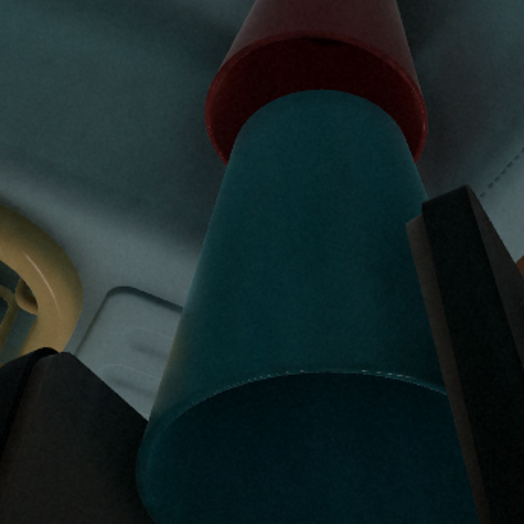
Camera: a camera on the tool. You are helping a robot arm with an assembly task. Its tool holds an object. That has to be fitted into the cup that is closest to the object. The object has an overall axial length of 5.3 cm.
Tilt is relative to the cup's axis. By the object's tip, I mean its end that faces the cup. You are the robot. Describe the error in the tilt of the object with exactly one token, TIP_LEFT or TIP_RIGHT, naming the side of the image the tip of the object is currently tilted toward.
TIP_LEFT

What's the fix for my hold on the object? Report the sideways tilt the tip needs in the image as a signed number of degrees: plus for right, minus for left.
5°

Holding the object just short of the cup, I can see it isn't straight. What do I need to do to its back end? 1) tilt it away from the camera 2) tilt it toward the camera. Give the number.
1

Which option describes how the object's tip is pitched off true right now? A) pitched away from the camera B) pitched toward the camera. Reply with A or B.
A

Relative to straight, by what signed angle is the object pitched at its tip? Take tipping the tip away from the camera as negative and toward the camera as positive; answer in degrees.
-3°

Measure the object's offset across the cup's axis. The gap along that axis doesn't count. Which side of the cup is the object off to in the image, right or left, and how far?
Right, 2 mm
